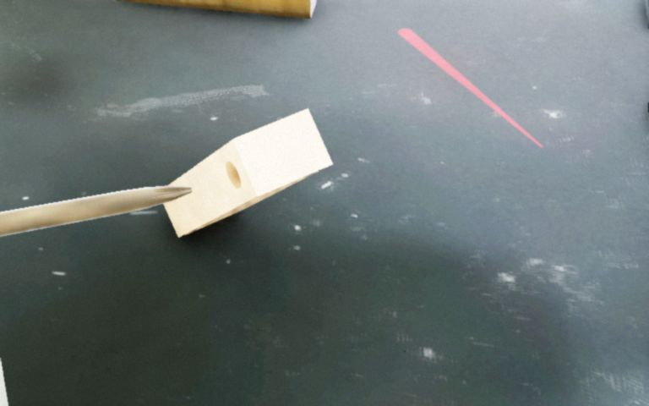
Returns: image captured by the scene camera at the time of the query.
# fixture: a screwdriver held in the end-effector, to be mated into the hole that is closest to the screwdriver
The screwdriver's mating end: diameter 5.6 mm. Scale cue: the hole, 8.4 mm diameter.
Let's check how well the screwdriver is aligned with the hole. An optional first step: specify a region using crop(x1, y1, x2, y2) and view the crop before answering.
crop(80, 60, 270, 250)
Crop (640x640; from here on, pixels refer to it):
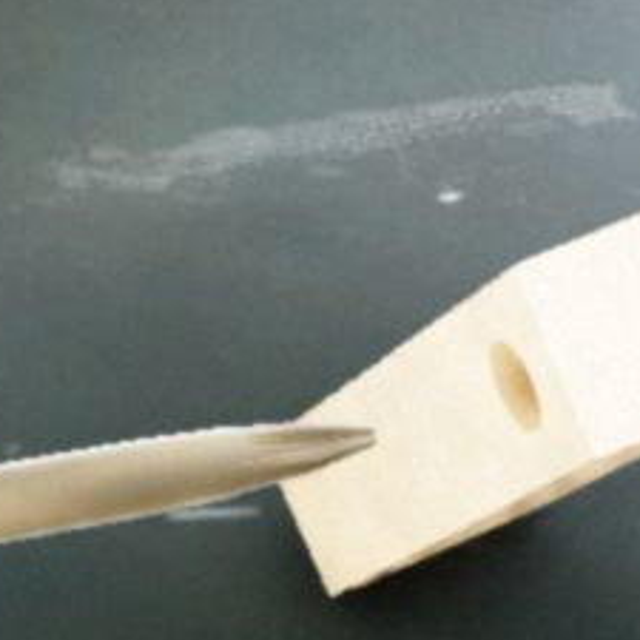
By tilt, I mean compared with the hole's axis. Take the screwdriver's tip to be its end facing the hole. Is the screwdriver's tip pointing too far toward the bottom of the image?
Yes
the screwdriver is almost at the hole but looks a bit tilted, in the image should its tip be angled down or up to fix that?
its tip should be angled up.
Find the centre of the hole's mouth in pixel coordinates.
(515, 387)
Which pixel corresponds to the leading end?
(375, 435)
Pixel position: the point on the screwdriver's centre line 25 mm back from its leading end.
(77, 489)
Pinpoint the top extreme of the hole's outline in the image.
(495, 340)
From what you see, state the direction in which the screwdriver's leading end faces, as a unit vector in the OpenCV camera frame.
[0.88, -0.17, 0.44]
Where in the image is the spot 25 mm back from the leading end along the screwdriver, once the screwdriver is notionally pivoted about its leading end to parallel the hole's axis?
(95, 553)
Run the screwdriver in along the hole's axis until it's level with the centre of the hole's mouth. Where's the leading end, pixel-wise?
(510, 378)
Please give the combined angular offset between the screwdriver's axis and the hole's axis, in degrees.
12°
